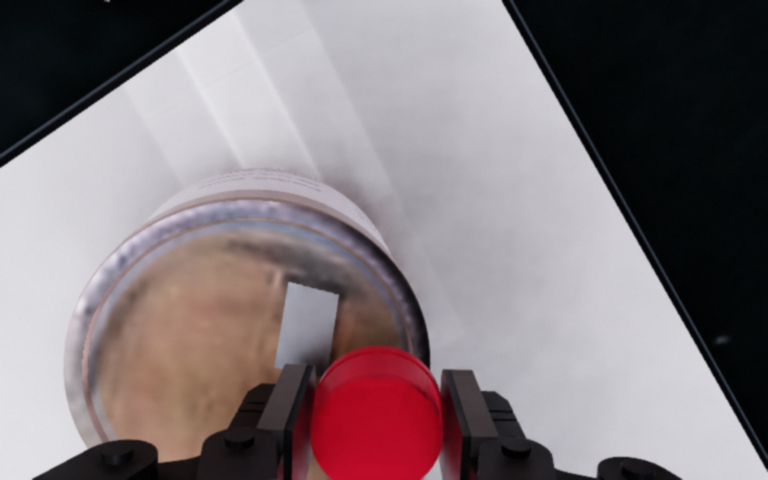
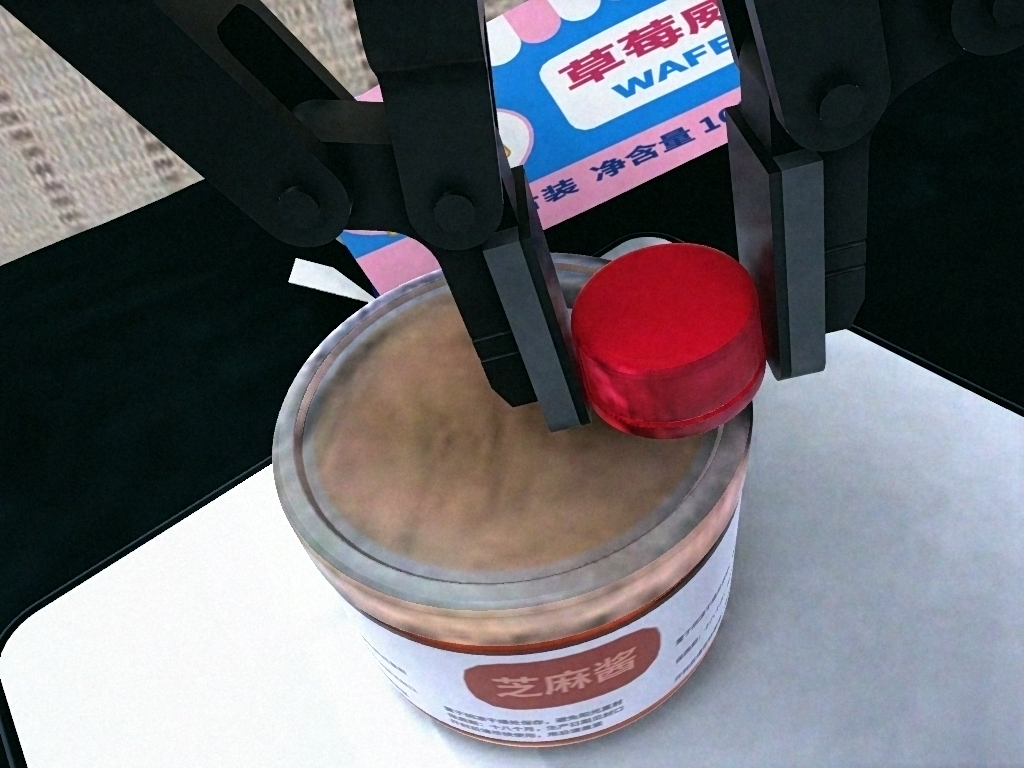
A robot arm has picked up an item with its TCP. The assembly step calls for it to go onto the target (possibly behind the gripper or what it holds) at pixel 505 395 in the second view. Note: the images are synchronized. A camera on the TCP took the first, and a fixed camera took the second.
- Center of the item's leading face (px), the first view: [377, 405]
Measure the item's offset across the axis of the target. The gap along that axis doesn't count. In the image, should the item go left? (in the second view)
Yes
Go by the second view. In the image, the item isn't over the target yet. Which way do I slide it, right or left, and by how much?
Left, 29.2 mm
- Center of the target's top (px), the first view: [253, 375]
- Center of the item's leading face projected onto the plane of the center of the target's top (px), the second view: [672, 394]
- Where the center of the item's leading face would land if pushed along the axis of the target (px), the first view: [374, 392]
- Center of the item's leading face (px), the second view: [672, 367]
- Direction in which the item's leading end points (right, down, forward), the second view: [0.28, 0.67, 0.69]
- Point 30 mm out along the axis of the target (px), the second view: [476, 261]
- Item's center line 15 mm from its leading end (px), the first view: [376, 439]
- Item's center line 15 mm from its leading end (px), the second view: [659, 301]
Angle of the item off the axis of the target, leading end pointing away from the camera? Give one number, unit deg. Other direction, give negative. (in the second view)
1
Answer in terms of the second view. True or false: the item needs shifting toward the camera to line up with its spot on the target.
False
